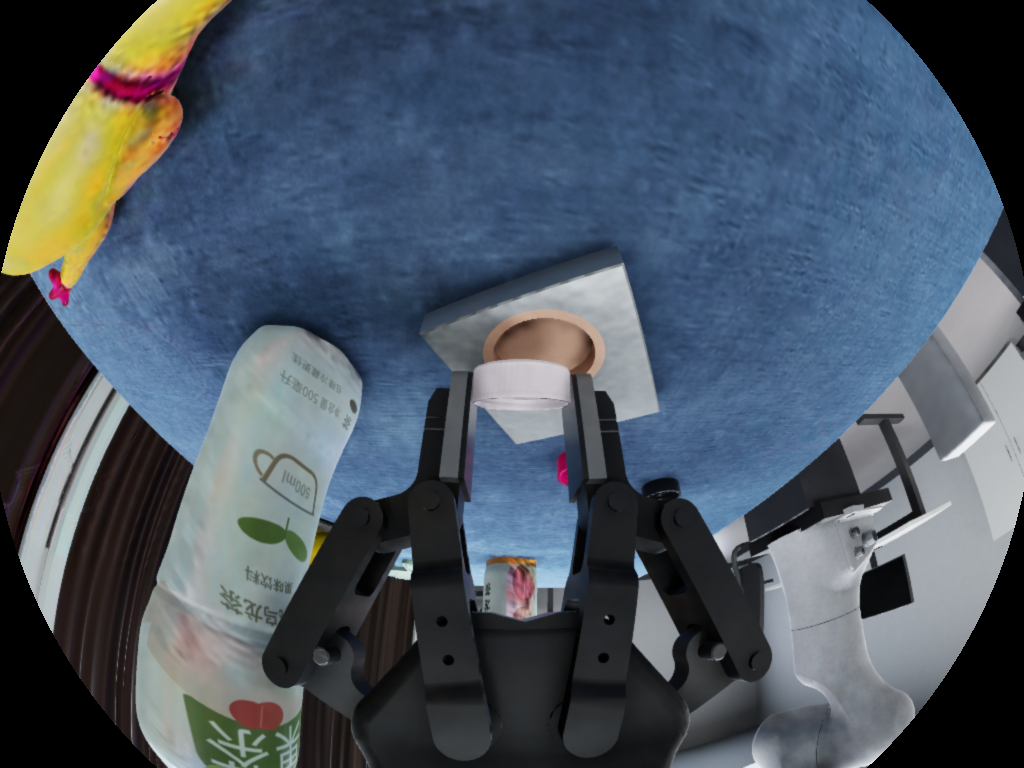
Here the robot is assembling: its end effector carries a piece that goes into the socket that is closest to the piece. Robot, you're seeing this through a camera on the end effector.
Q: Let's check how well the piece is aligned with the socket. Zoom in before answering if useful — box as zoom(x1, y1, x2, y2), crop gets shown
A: zoom(370, 210, 620, 460)
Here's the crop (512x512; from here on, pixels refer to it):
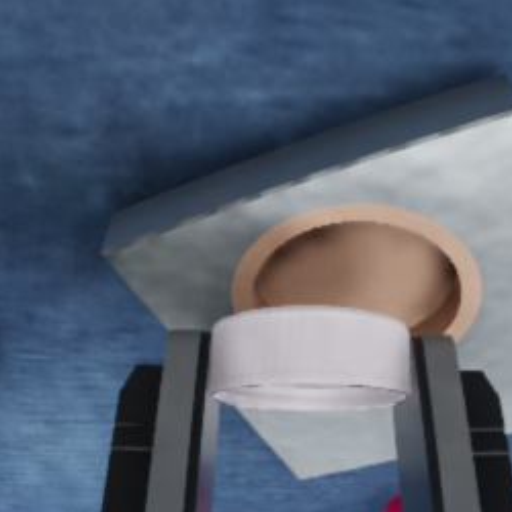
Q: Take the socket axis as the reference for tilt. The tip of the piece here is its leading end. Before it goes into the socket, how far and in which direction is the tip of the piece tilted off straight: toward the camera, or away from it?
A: 28.7° toward the camera
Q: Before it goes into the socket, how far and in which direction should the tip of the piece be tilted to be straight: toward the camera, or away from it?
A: 28.7° away from the camera
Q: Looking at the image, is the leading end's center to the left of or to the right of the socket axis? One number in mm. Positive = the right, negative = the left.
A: -7.9
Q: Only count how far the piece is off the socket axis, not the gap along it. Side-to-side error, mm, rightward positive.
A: -7.9 mm
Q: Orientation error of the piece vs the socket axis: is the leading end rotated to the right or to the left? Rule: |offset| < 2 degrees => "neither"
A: neither
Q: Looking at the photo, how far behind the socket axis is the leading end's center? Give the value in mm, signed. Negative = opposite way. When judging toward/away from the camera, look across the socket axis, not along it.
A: -3.3
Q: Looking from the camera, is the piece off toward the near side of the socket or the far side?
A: Near side
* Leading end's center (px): (310, 328)
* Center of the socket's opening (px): (357, 301)
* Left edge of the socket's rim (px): (252, 302)
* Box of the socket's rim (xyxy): [251, 221, 461, 367]
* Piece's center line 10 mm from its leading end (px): (309, 389)
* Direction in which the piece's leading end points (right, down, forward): [0.01, -0.98, 0.19]
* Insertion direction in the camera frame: [0.03, -0.77, 0.63]
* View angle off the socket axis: 46.4 degrees
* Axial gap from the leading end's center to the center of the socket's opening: 9.0 mm
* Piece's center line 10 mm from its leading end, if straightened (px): (308, 377)
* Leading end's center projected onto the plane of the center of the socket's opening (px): (310, 288)
